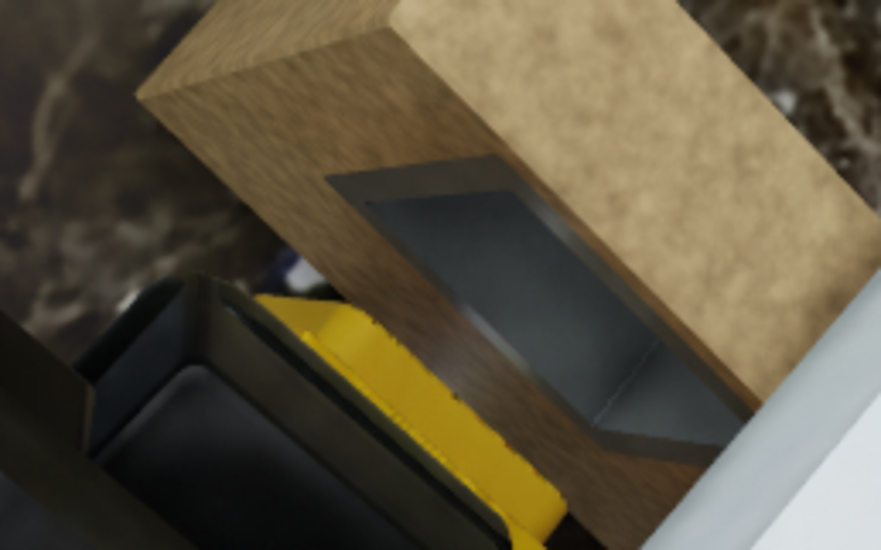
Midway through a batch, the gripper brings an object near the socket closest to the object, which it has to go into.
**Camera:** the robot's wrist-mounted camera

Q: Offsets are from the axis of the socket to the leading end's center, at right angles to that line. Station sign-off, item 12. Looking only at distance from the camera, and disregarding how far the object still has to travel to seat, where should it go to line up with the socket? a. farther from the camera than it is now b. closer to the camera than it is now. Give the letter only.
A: a
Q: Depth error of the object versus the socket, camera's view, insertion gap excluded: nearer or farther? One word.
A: nearer
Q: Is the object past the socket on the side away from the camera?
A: No
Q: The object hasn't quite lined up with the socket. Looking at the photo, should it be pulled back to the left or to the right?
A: It should be pulled back to the right.
